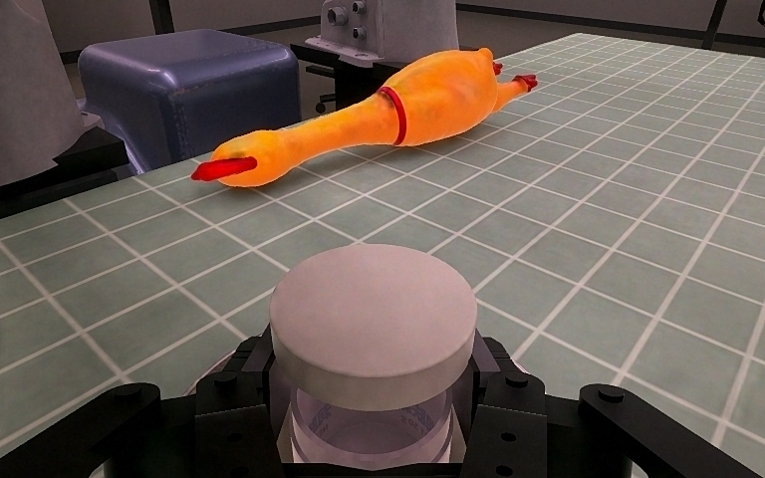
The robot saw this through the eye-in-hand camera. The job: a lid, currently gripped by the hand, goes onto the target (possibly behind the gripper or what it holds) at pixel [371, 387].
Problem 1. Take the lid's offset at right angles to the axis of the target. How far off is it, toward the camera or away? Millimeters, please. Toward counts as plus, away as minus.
-3.2 mm
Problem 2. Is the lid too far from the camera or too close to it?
Too far from the camera, by 3.2 mm.
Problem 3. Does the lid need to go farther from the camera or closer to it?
Closer to the camera, by 3.2 mm.
